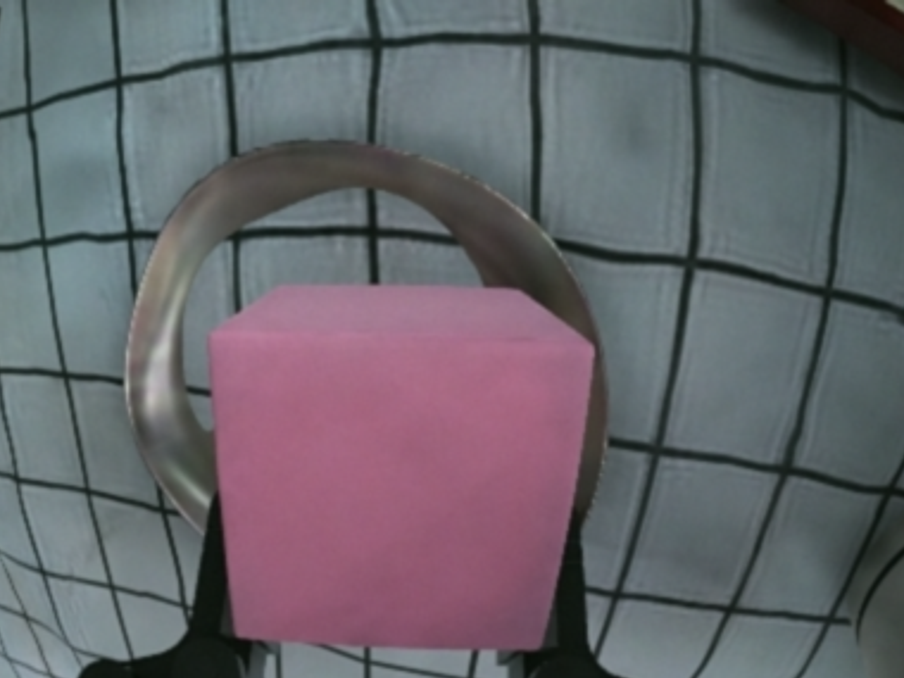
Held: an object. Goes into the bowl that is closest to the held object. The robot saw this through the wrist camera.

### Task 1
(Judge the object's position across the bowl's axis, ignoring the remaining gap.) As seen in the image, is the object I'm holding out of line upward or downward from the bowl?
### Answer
upward

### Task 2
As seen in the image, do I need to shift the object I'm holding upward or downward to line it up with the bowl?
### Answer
downward

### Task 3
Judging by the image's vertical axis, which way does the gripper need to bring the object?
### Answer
Down

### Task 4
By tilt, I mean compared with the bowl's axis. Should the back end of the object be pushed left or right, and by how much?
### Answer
Left, 13°

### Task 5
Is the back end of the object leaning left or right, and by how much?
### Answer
Right, 13°

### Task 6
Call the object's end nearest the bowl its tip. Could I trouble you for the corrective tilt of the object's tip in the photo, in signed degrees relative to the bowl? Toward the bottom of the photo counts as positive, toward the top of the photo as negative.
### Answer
-5°

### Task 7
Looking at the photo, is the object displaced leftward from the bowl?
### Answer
No

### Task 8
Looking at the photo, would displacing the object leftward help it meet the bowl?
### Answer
Yes

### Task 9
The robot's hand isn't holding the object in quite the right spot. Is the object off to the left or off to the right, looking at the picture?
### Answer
It's off to the right.
